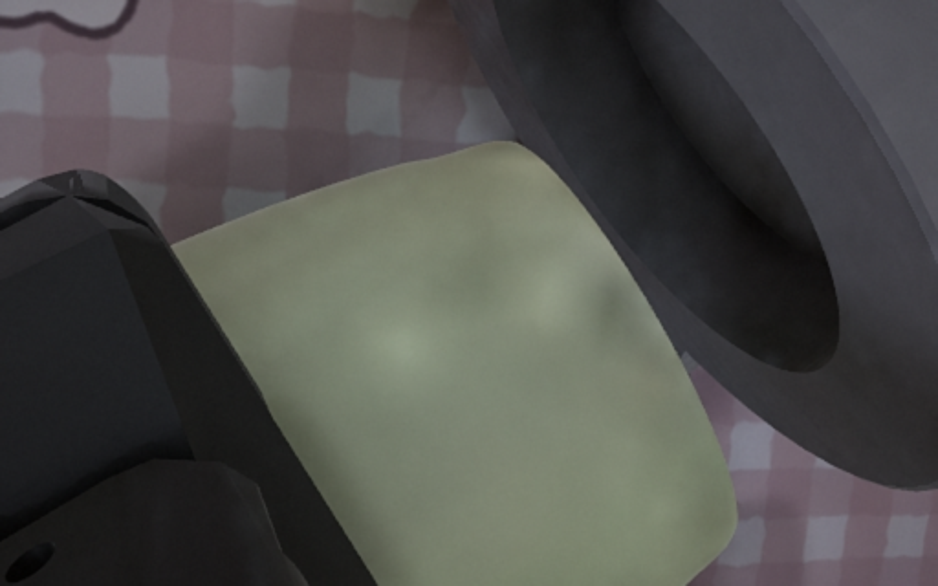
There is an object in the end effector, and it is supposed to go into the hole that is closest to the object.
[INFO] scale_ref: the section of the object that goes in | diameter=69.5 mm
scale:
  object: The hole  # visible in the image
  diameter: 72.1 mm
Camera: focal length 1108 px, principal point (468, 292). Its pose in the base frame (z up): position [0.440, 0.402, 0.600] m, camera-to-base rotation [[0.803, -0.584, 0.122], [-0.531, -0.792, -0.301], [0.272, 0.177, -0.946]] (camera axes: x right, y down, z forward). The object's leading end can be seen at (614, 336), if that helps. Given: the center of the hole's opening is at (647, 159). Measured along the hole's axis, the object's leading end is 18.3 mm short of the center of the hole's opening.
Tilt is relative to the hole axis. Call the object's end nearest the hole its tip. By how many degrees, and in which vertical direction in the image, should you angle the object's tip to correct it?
7° up

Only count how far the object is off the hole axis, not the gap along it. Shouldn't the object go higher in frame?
Yes

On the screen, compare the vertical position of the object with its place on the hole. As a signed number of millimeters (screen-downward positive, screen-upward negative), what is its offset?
+16.6 mm

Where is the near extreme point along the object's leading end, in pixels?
(663, 318)

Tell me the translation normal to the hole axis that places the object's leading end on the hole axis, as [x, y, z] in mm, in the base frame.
[0.0, 15.6, -5.6]

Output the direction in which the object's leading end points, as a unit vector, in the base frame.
[0.99, -0.11, 0.07]

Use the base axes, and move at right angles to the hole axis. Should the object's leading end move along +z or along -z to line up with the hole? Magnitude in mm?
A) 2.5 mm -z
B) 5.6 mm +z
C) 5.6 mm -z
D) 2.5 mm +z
C

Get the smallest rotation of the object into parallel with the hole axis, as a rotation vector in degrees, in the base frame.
[0, 4, 6]

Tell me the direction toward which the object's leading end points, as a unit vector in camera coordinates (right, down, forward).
[0.87, -0.48, 0.09]

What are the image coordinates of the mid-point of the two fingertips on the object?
(110, 577)

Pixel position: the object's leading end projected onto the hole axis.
(541, 237)

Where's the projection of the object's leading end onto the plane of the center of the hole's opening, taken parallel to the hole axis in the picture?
(720, 257)

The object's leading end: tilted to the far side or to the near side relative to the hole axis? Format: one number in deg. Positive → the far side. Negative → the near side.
-1

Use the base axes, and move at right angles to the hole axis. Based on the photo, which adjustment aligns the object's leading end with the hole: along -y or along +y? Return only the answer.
+y

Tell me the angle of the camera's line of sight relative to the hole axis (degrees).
72

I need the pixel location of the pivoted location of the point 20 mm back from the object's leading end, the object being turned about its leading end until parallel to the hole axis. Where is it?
(495, 425)

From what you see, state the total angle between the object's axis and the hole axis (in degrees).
7
